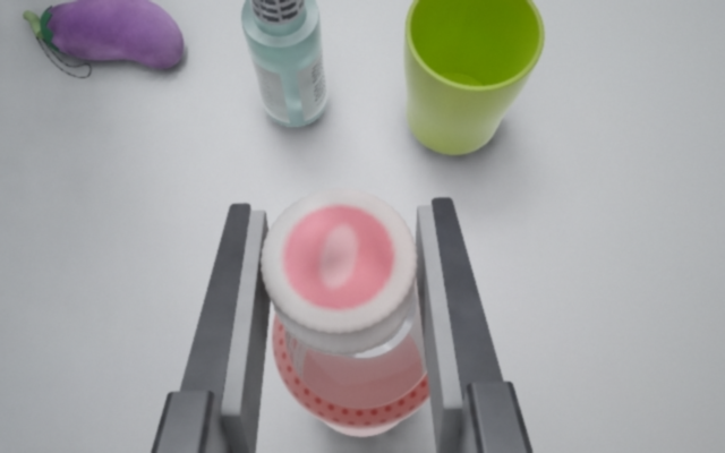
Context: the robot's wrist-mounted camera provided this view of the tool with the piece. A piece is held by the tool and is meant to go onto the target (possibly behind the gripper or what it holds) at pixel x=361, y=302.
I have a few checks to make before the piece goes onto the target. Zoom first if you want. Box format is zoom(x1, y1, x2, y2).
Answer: zoom(220, 160, 490, 430)
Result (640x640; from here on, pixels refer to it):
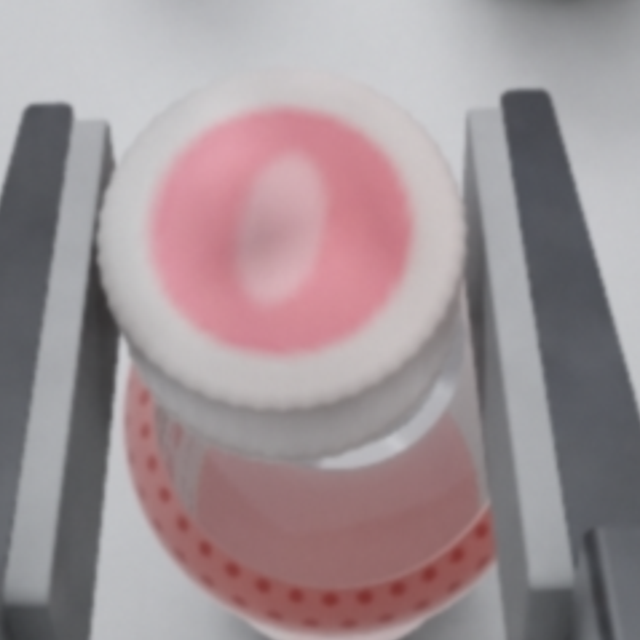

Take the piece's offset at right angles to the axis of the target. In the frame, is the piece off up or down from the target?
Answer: down

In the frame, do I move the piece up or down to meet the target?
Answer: up

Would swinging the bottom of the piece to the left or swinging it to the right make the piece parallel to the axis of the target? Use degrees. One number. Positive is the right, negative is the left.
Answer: -1

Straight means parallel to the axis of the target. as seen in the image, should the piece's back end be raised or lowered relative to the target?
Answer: it should be lowered.

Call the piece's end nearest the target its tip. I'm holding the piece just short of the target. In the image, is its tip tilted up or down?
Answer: Down

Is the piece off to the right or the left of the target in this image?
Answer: The left

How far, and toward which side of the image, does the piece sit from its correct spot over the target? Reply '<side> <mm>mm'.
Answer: left 4mm
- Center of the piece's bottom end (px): [290, 297]
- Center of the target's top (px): [334, 336]
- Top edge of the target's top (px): [334, 210]
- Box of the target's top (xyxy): [204, 211, 464, 468]
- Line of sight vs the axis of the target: 12°
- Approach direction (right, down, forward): [-0.01, 0.32, 0.95]

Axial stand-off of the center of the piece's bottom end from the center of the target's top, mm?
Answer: Hard to tell from nearly end-on: about 32 to 51 mm. A side view would help.
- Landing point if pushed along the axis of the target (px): [298, 383]
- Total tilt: 4°
